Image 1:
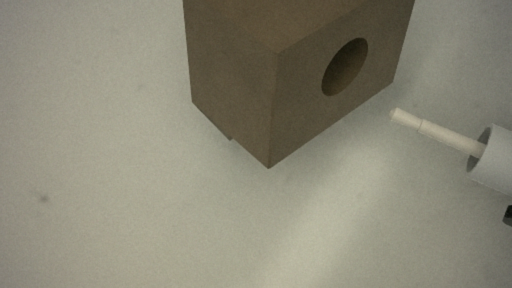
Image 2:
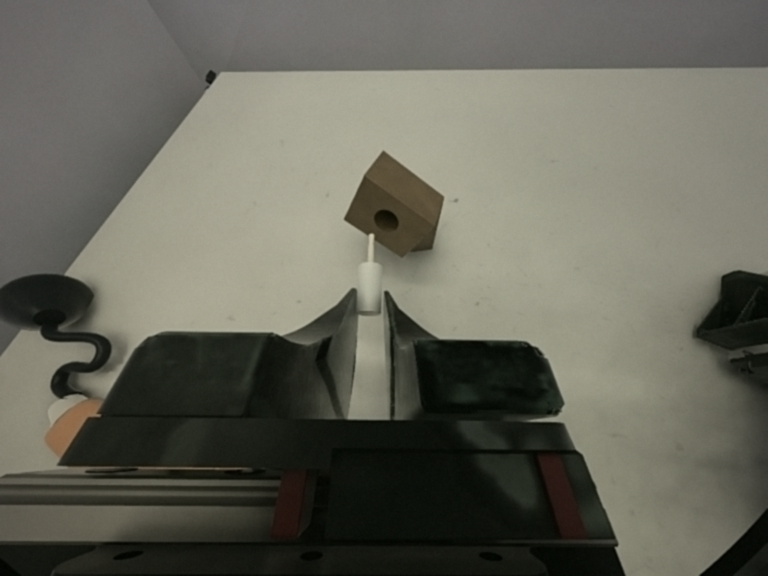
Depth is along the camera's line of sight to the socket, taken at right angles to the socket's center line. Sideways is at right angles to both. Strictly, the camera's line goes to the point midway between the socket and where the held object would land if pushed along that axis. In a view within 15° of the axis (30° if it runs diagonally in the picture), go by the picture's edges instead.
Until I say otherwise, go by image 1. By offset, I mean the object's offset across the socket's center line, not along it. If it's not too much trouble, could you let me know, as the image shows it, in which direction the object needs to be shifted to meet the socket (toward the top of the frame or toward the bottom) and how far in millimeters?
Toward the top of the frame, 3 mm

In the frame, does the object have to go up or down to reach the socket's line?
It has to go up in the frame.

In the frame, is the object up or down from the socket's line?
It's down from the line in the frame.

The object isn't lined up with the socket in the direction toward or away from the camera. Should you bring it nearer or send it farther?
Farther

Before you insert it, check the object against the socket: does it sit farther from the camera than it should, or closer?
Closer

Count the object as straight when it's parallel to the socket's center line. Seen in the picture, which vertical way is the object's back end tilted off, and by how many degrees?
Up, 12°

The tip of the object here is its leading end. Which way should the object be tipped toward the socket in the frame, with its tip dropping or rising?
rising

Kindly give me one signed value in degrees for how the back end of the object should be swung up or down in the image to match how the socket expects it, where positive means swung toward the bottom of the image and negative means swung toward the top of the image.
+12°

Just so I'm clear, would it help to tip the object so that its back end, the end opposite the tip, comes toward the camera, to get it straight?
Yes

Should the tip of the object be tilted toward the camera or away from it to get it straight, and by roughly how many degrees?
Away from the camera, 23°

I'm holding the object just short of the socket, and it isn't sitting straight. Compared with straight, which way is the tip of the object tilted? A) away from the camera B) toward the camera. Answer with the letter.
B
